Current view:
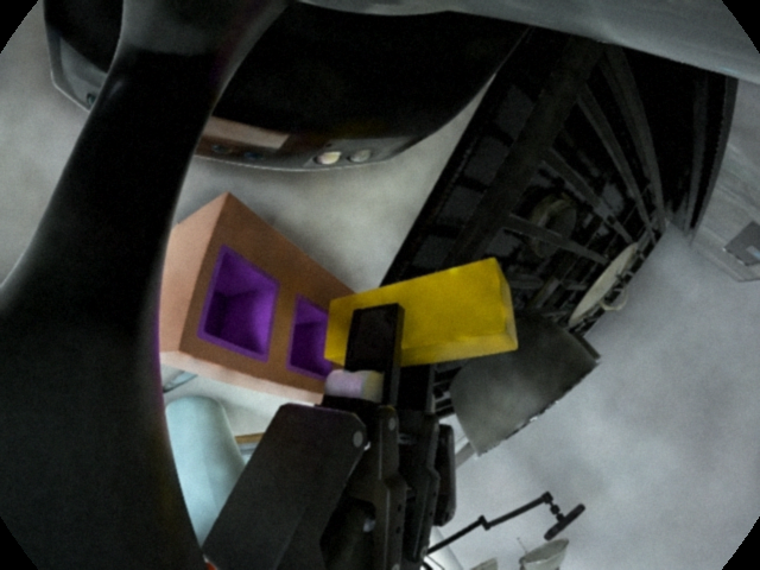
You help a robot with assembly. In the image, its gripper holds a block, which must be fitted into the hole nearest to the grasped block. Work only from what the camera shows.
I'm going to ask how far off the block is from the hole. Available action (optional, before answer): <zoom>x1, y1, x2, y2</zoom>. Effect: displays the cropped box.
<zoom>220, 180, 540, 500</zoom>
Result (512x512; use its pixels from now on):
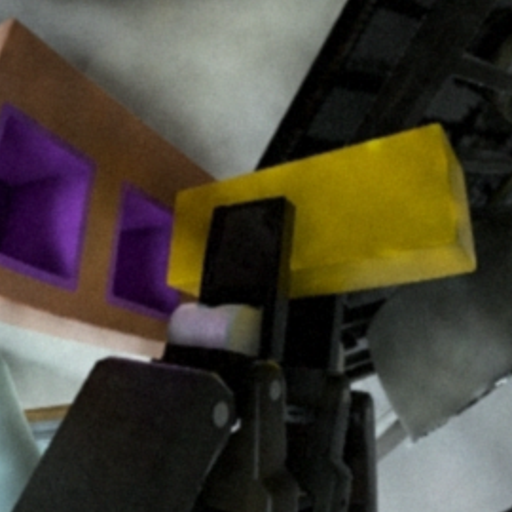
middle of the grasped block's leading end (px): [199, 250]
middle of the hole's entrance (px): [150, 255]
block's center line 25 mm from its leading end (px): [268, 238]
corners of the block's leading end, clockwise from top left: [175, 191], [227, 221], [222, 306], [164, 285]
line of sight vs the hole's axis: 52°
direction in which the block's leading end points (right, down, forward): [-0.84, 0.23, 0.49]
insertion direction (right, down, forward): [-0.89, 0.18, 0.42]
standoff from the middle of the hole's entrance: 7.5 mm
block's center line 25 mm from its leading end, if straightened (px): [273, 241]
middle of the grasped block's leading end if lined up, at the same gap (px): [171, 253]
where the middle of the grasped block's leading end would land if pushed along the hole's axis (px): [179, 253]
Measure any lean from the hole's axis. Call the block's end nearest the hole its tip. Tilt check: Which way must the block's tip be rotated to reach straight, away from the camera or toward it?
The tip must be rotated 6° toward the camera.
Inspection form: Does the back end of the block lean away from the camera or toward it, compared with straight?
The back end leans 6° toward the camera.
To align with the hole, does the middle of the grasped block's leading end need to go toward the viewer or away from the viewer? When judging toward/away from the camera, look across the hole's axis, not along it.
toward
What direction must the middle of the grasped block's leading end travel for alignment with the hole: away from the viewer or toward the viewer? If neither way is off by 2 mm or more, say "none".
toward
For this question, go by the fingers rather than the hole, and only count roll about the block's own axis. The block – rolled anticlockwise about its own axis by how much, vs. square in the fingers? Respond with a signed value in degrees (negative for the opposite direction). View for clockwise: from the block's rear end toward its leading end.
1
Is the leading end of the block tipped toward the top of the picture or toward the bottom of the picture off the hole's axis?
down
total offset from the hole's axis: 14.4 mm
